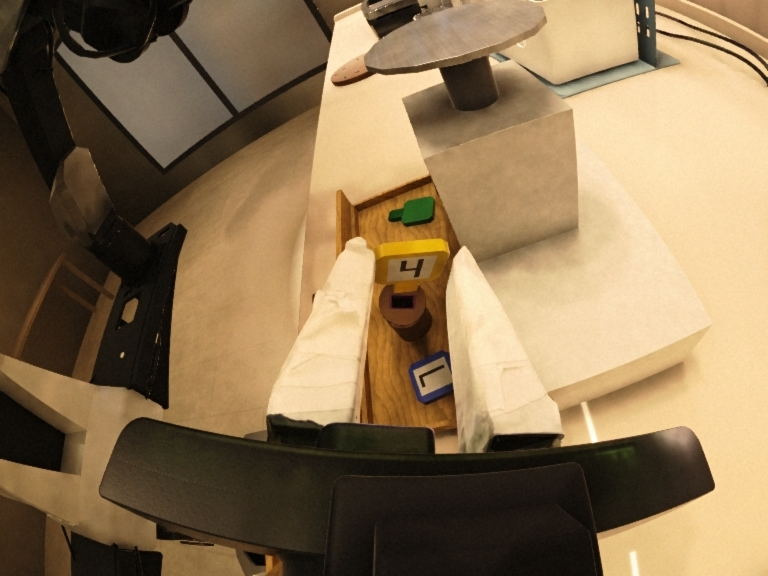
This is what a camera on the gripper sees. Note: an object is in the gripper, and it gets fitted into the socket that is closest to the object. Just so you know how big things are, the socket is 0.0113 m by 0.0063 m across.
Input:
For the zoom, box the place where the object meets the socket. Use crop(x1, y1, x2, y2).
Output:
crop(360, 230, 460, 330)
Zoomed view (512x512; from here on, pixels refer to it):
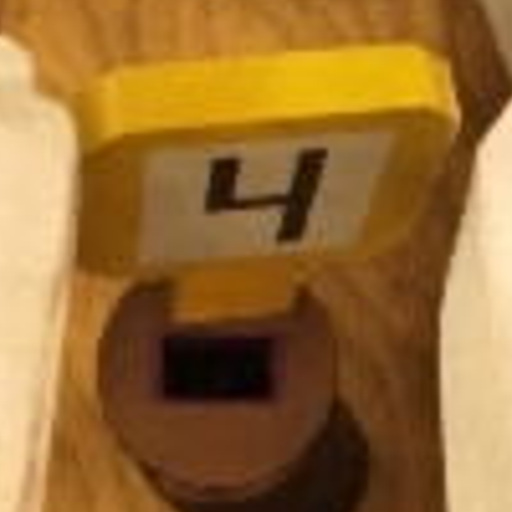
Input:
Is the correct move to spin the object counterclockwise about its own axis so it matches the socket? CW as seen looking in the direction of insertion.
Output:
no
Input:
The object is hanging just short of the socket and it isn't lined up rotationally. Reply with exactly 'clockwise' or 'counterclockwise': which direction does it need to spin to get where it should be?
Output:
clockwise
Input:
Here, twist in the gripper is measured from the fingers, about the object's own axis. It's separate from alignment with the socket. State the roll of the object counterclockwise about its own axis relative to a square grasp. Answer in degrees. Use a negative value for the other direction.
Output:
9.6
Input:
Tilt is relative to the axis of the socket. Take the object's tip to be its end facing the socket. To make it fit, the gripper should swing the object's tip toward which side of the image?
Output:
Right
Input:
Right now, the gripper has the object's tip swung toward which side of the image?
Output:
Left
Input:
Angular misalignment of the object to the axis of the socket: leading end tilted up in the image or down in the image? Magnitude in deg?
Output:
11.7° down
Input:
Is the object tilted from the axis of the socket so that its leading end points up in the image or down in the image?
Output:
down
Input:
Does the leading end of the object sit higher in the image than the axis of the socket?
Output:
yes
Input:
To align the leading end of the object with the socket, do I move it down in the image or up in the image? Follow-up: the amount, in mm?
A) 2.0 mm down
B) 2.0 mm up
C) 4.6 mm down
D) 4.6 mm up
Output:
A
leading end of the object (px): [225, 302]
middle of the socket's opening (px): [216, 367]
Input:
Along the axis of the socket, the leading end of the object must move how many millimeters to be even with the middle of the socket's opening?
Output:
Can't tell exactly when looking along the axis: probably 15 to 34 mm. A side view would settle it.
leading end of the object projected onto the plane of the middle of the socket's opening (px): [222, 347]
